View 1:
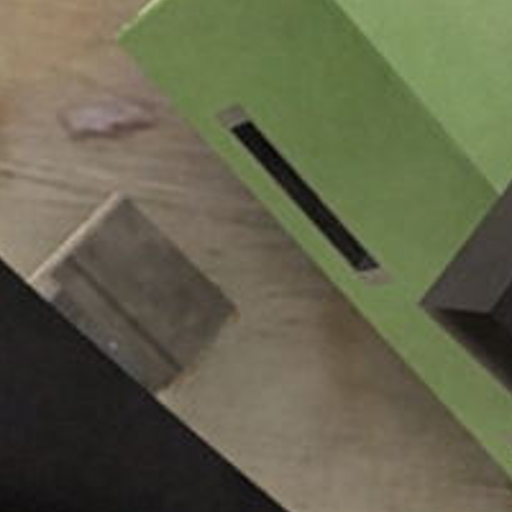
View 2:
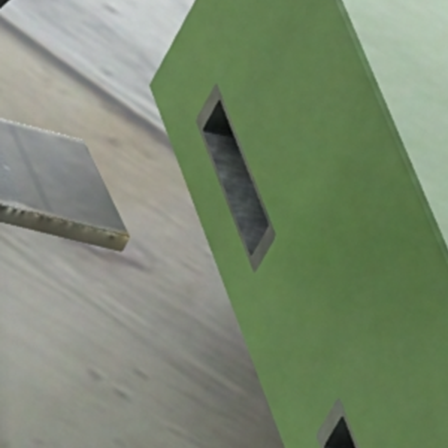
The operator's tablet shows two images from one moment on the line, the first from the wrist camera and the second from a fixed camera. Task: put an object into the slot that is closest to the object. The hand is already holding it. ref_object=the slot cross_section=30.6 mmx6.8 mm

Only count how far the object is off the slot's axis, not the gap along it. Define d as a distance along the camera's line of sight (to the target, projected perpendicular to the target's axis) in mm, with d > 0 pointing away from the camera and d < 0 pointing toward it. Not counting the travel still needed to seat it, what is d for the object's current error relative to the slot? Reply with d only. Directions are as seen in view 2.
12.3
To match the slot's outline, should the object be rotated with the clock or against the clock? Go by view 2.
with
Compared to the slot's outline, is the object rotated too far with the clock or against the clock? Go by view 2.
against
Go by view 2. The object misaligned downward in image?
Yes
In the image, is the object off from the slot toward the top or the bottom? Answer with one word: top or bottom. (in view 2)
bottom
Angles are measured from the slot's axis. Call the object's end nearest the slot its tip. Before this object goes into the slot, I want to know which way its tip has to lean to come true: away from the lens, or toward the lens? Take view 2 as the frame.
Toward the lens
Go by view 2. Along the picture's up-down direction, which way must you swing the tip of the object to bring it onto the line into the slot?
Upward
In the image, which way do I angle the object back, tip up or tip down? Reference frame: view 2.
Tip up
